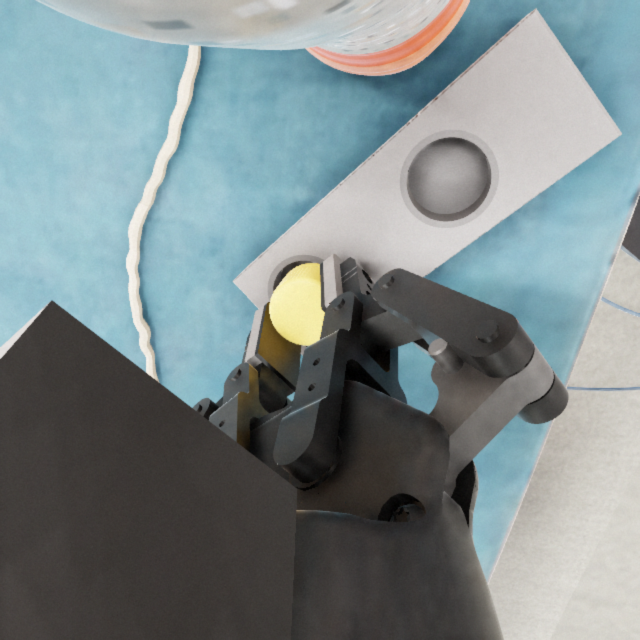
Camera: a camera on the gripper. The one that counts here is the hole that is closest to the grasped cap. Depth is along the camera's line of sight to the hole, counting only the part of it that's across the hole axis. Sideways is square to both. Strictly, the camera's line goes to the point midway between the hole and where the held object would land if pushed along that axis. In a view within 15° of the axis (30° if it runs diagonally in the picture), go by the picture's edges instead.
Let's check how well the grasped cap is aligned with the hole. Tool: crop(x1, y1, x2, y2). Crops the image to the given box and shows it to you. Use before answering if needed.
crop(250, 210, 410, 370)
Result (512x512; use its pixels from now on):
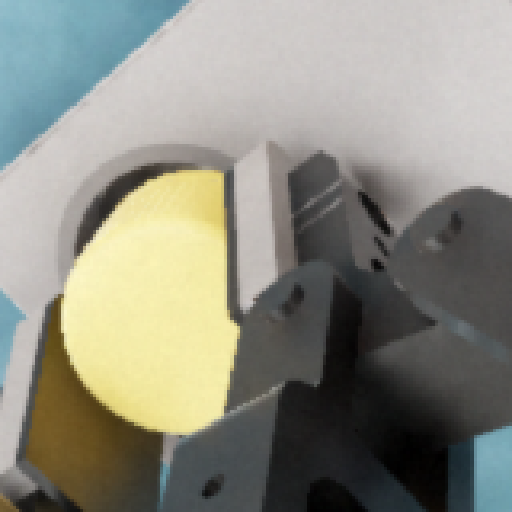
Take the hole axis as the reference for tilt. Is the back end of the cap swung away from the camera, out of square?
No
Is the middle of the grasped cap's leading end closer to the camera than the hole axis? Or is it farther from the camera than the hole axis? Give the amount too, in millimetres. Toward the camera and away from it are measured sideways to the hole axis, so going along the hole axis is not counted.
closer, 2.0 mm
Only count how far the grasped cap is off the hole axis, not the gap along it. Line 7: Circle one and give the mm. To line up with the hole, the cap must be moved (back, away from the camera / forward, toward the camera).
Back, away from the camera, 2.0 mm
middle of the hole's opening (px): [182, 269]
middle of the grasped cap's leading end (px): [203, 277]
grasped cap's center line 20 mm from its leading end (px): [172, 329]
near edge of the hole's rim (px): [234, 178]
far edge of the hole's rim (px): [133, 354]
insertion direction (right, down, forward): [0.20, -0.42, 0.89]
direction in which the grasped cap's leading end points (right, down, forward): [0.17, -0.36, 0.92]
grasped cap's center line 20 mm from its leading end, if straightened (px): [168, 340]
